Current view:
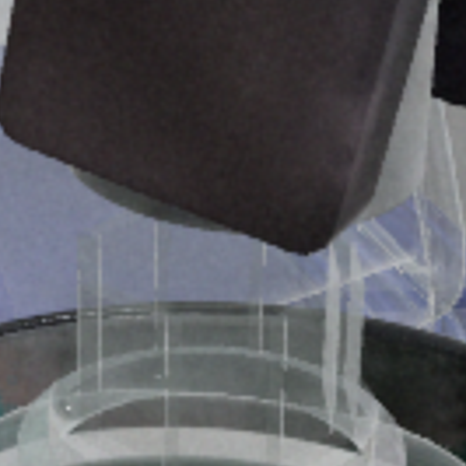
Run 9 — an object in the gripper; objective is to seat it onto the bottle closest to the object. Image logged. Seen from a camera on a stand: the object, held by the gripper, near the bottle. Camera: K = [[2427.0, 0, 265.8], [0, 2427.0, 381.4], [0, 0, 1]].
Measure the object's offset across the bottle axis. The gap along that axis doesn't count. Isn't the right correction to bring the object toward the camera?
Yes

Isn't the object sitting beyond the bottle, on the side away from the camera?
Yes

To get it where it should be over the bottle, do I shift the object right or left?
left

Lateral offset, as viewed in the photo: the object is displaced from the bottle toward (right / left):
Right

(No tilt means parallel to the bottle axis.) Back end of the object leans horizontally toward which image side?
Right
